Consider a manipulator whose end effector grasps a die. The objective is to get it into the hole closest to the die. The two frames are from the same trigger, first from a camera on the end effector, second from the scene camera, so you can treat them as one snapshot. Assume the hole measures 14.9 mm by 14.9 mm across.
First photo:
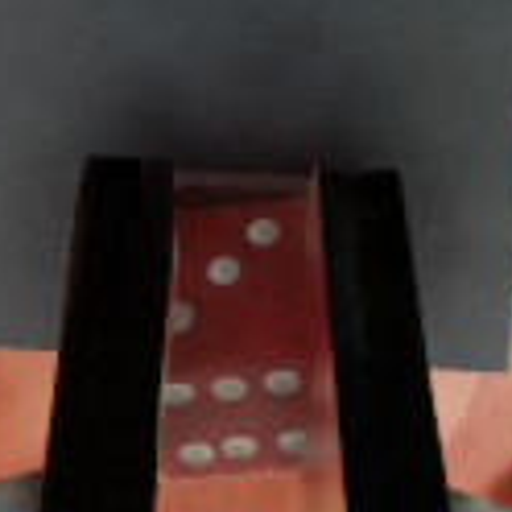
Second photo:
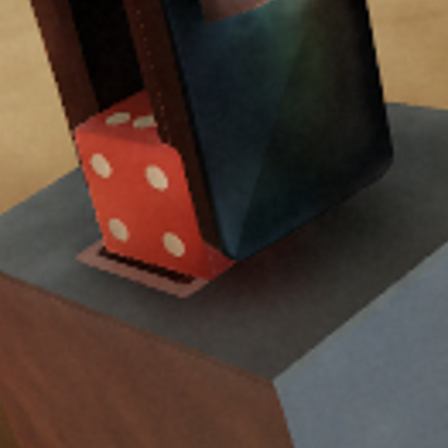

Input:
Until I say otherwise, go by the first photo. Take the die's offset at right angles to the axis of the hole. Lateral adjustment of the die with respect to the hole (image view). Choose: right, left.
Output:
Left
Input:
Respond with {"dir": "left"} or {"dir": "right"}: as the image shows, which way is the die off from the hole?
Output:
{"dir": "right"}
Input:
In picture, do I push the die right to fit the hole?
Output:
No
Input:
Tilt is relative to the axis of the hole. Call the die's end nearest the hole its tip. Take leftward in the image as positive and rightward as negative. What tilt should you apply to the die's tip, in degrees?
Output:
-5°
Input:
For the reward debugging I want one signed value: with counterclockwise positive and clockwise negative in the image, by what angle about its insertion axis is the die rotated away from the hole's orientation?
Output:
7°
